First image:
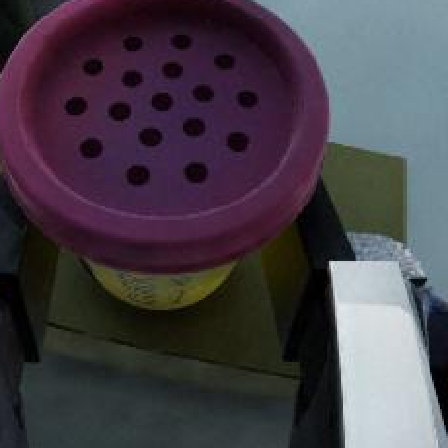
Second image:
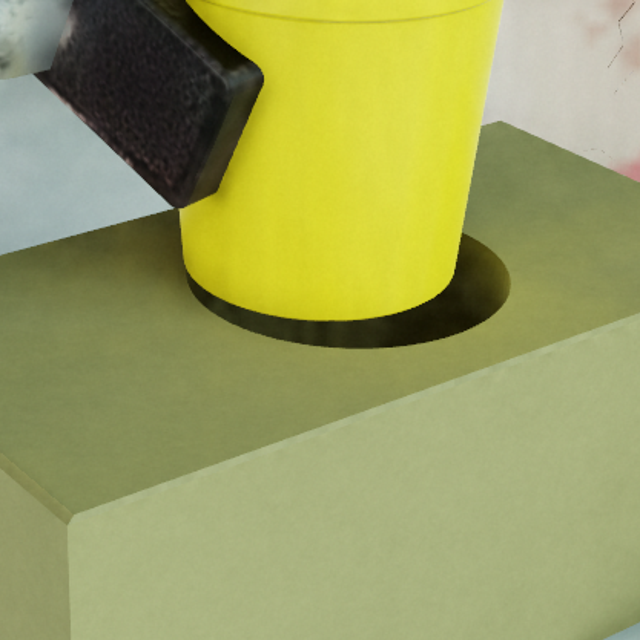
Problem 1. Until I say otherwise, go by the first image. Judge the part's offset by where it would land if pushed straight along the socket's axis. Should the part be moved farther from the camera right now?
Yes
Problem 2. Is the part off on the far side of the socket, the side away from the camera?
No
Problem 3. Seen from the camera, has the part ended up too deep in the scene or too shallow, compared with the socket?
Too shallow
